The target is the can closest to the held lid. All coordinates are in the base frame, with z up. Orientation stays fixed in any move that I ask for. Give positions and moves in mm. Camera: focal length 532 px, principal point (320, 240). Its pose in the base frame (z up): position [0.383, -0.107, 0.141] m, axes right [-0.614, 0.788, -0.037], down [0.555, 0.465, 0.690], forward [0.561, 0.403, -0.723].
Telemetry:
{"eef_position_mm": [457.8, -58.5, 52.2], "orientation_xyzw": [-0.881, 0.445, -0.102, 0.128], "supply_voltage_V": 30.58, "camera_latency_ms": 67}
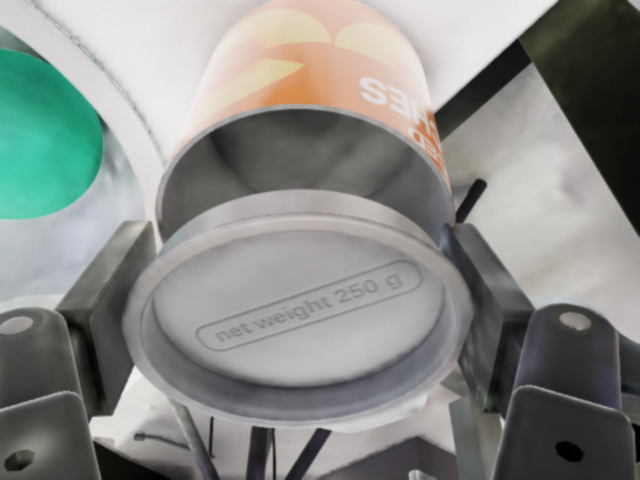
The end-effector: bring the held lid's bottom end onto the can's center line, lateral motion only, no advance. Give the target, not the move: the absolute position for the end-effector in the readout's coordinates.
[453.6, -61.4, 52.2]
